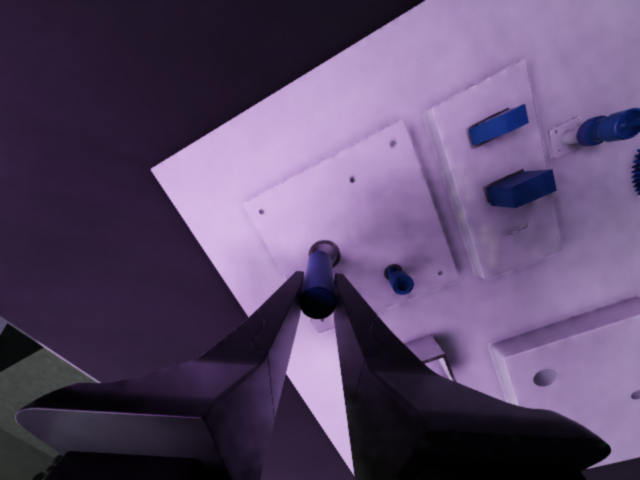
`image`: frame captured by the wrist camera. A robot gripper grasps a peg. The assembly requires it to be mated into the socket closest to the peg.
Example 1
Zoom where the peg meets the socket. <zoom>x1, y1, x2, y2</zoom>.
<zoom>260, 210, 360, 310</zoom>
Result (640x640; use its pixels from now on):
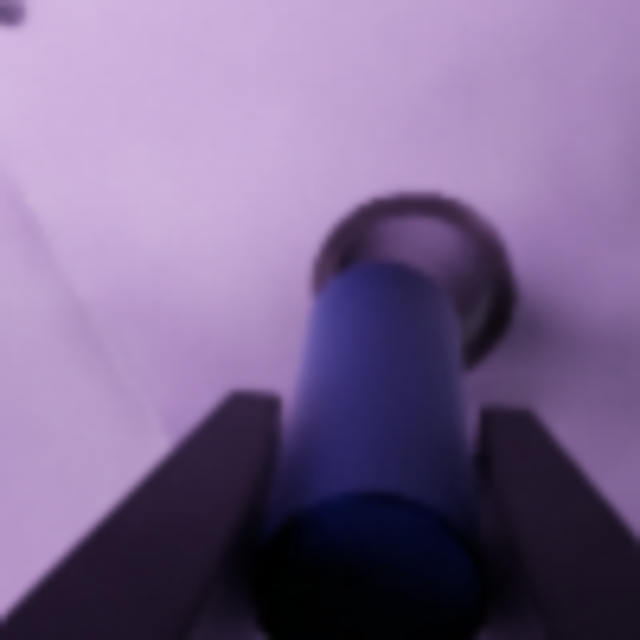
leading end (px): (382, 330)
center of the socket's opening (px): (412, 292)
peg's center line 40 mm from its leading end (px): (375, 529)
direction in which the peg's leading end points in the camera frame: [0.01, -0.26, 0.96]
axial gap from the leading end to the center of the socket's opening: 2 mm
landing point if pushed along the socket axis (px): (383, 322)

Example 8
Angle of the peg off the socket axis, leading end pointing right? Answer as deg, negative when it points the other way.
-1

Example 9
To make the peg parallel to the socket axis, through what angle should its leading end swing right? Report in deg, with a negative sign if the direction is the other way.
1

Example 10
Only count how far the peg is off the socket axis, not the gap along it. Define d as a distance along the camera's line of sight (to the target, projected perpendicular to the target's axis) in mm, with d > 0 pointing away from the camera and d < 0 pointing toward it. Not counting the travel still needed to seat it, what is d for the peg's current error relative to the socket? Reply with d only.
4
